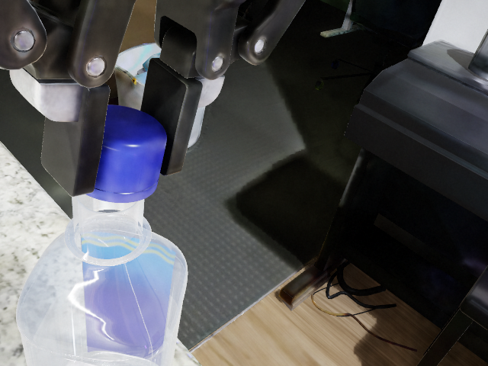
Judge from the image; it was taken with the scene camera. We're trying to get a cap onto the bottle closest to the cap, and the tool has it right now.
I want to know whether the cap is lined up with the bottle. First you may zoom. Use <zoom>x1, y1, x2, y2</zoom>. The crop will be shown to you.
<zoom>30, 100, 180, 250</zoom>
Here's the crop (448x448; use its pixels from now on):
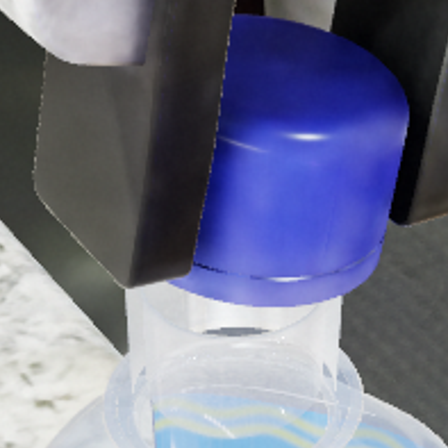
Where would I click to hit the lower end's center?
(251, 230)
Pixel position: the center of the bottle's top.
(236, 275)
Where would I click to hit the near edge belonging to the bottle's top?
(235, 347)
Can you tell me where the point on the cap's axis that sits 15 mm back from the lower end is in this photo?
(270, 122)
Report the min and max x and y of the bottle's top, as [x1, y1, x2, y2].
[125, 211, 342, 346]
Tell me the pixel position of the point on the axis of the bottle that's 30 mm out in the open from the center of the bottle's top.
(236, 62)
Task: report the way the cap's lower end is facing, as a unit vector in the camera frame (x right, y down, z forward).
[-0.29, 0.81, 0.50]
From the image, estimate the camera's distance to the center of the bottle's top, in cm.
17.0 cm
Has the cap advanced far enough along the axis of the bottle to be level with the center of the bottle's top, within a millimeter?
No
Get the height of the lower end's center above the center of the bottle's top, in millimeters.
6
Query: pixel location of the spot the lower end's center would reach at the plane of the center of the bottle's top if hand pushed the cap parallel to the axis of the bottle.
(251, 270)
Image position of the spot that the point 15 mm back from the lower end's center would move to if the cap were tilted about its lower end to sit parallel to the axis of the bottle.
(252, 126)
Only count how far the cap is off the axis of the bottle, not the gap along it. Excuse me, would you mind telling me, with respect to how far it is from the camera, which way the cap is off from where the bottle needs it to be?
Too far from the camera
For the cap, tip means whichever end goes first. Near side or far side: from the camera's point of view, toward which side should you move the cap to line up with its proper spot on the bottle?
Near side
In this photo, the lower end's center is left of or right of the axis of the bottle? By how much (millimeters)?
2 mm right
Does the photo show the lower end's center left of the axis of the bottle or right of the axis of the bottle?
Right
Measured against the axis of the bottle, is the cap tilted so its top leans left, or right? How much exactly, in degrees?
7° right
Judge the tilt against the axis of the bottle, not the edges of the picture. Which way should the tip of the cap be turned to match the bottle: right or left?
Right
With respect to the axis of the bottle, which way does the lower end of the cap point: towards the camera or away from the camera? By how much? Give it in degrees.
5° towards
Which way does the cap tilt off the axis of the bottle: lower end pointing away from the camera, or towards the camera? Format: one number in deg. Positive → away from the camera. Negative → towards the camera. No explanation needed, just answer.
-5
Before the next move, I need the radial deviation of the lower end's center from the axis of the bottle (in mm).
2
